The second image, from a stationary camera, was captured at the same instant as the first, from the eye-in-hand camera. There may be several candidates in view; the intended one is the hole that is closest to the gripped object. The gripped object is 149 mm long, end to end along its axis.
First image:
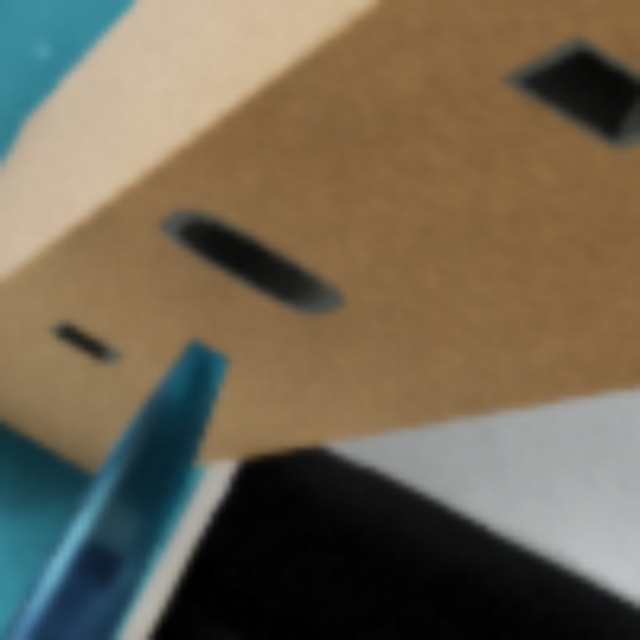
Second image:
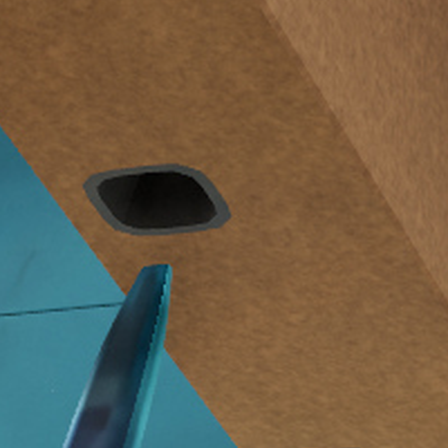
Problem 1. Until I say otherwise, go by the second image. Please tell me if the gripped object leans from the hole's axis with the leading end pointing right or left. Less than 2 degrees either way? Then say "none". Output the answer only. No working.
none

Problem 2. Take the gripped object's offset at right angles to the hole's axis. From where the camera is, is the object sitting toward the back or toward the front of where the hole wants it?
back
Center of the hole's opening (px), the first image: x=251, y=263
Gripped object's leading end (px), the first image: x=210, y=349
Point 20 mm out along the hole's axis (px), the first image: x=139, y=475
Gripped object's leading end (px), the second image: x=157, y=268
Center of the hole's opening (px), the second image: x=156, y=200
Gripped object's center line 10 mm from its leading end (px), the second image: x=133, y=345
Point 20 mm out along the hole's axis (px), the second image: x=104, y=350
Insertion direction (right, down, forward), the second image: [0.29, -0.75, 0.60]
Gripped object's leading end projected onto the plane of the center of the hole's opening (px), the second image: x=175, y=215
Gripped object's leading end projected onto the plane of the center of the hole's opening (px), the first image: x=250, y=274
